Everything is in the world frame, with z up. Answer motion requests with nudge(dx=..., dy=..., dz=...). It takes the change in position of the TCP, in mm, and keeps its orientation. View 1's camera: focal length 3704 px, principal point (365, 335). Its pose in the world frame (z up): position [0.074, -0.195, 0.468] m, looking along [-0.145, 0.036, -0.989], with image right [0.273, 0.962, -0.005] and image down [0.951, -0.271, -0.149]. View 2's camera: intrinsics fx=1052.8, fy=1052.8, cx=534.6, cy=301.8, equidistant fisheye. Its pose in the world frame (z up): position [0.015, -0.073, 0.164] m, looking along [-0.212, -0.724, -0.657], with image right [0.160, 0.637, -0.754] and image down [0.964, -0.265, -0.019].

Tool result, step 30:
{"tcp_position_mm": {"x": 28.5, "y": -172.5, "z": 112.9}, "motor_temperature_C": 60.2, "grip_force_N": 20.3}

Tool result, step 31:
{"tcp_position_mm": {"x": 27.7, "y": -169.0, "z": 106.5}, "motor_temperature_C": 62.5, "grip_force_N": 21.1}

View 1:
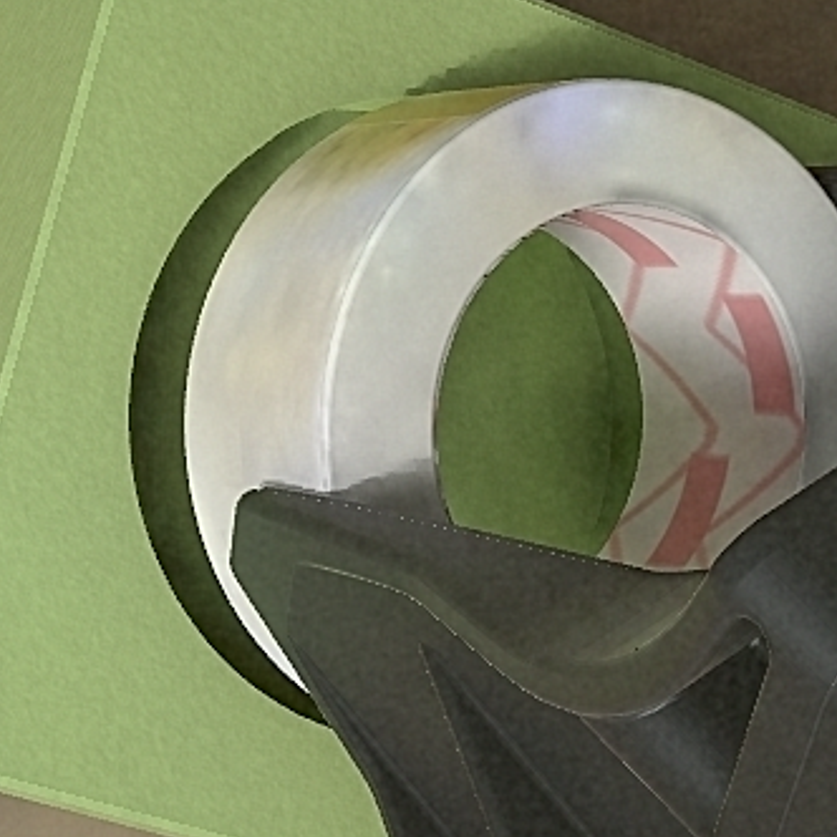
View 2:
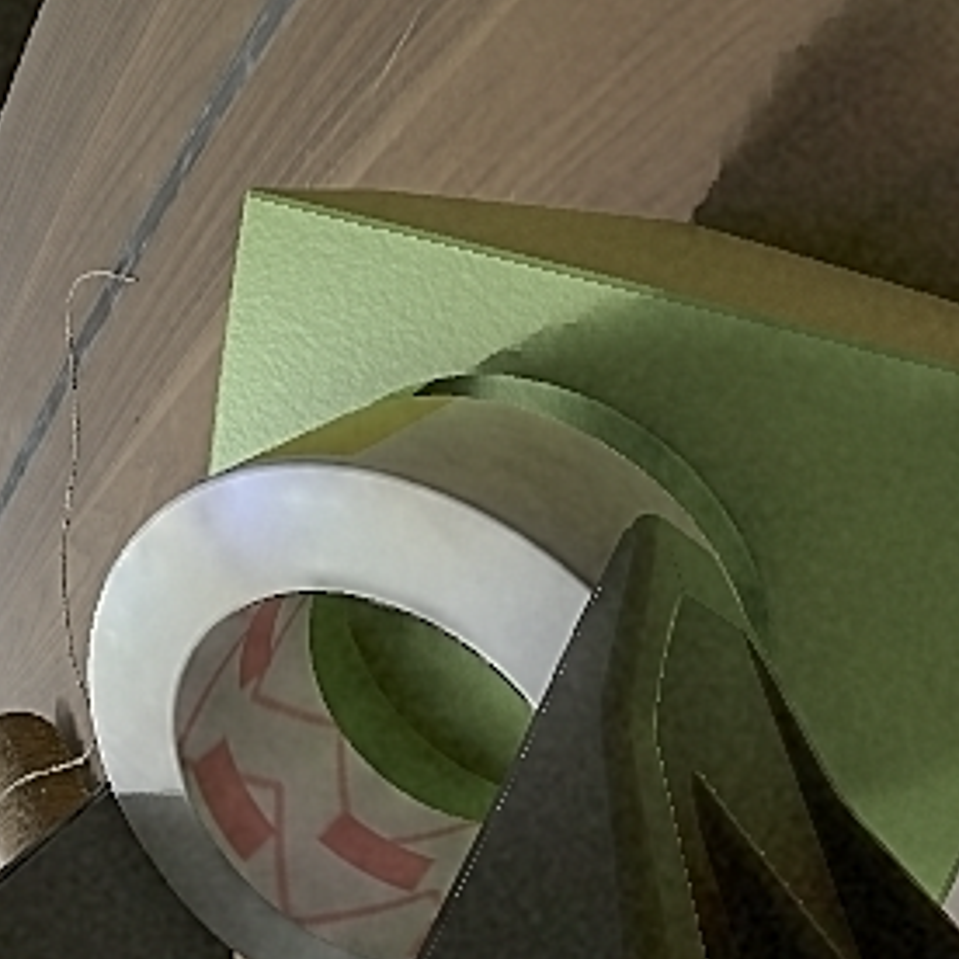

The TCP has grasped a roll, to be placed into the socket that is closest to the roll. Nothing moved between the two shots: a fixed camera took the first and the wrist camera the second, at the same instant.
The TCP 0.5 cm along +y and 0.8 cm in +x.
nudge(dx=8.0, dy=5.0, dz=0.0)
